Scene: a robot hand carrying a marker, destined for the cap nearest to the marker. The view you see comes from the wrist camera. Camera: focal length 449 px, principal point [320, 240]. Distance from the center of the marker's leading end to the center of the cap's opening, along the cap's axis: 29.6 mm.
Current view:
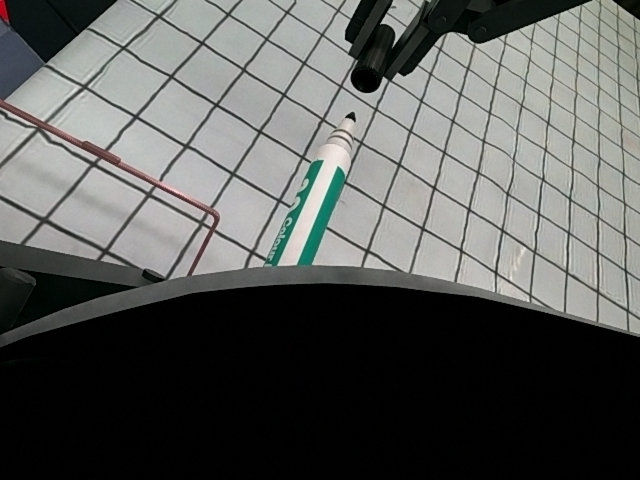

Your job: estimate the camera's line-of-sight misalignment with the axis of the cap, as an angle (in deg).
36.8 degrees
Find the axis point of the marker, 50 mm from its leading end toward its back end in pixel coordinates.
[320, 189]
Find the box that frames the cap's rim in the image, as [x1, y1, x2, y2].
[353, 69, 377, 91]
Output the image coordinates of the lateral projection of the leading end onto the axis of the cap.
[350, 116]
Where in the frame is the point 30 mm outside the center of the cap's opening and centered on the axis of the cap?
[349, 117]
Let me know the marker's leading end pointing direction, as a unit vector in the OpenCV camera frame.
[0.31, -0.79, 0.53]
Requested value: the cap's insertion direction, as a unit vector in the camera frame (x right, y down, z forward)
[0.30, -0.78, 0.54]
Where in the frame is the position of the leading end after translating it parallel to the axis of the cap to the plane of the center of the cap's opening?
[368, 76]
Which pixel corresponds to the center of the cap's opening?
[365, 80]
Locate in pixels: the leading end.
[353, 112]
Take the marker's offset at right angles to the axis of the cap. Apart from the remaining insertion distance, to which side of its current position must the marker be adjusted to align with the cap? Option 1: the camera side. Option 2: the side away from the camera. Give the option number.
2
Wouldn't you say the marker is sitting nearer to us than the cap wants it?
Yes
